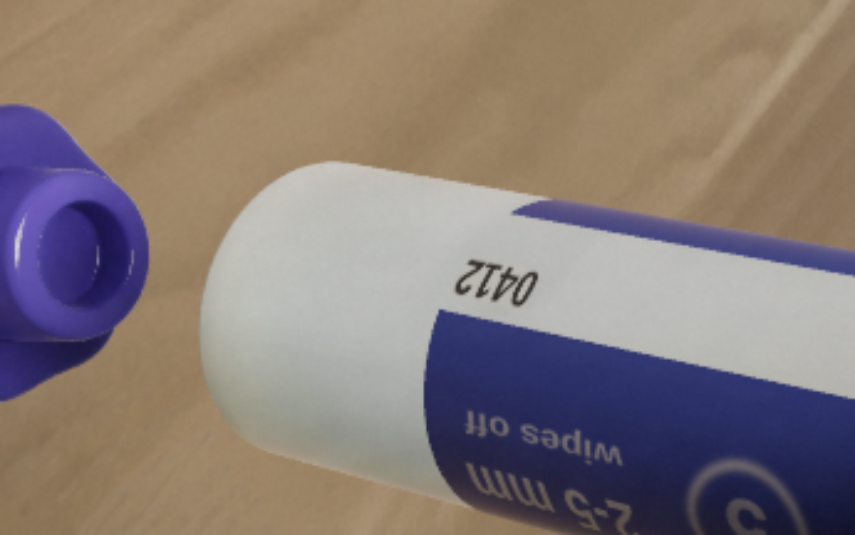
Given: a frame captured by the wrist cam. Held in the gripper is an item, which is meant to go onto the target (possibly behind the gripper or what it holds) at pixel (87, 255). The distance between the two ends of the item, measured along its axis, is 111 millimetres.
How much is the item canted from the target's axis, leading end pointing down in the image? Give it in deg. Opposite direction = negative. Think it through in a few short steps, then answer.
Leading end at [318, 308]
30 mm back along its center line: [747, 404]
If it were straight, that would be at [772, 325]
The difference has a component of 78.6 px down in the image
At about 19.18 px/mm, that's 78.6 / 19.18 = 4.1 mm
Its rear end leans asin(4.1 / 30) = 8° that way, so its leading end points up in the image
Answer: -8
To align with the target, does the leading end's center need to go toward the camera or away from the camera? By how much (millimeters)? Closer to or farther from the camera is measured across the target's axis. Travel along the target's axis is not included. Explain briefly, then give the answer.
Leading end at [318, 308], target at [87, 255]
Gap along the axis ≈ 18.8 mm
Pushed straight on, it lands at [81, 299]
Its miss has a component of 4.0 px toward the camera
Scale that way ≈ 13.26 px/mm
Offset = 4.0 / 13.26 = 0.3 mm
Answer: Away, 0.3 mm
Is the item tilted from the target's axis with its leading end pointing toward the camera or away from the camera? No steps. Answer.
Away
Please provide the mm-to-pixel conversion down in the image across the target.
15.8
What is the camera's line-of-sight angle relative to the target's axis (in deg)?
42 degrees
